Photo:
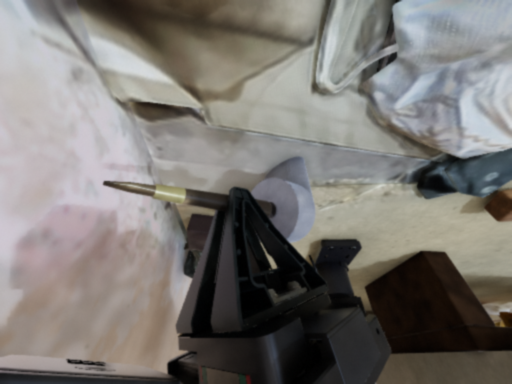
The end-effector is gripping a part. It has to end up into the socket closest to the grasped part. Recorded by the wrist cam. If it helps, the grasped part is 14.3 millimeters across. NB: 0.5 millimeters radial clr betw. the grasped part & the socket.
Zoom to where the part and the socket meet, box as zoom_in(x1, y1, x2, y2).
zoom_in(200, 160, 300, 260)
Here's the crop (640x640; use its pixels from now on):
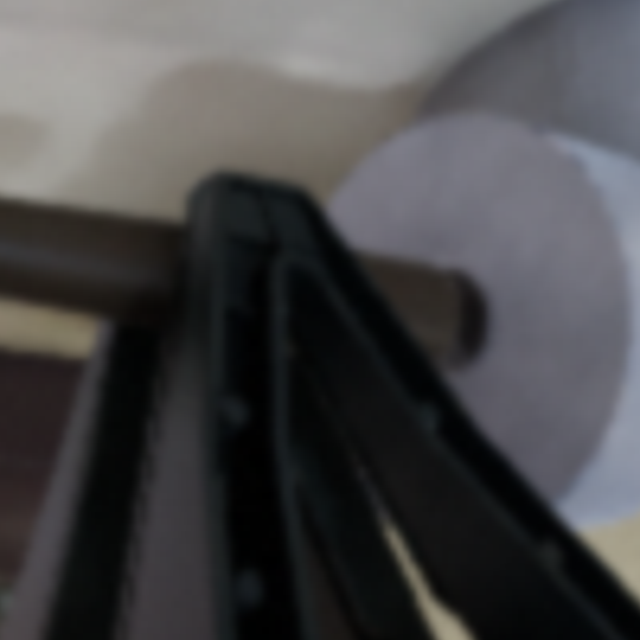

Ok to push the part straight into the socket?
No. Swing the part's rear end 2.1° down in the image and 6.5° towards the camera, pivoting on its leading end. Shift the part 5.4 mm away from the camera. Then push it straight in.

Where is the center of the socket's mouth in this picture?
[443, 320]

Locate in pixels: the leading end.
[425, 316]

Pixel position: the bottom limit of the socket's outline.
[437, 375]

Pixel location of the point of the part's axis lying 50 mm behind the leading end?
[87, 262]

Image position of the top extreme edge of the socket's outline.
[448, 266]

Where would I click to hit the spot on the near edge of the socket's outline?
[487, 325]

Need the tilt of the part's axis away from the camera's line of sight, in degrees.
44.9°

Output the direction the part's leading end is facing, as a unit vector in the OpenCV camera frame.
[0.74, 0.17, 0.65]

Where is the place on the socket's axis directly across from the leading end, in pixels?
[393, 315]

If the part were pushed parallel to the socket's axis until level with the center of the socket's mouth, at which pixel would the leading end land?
[474, 322]
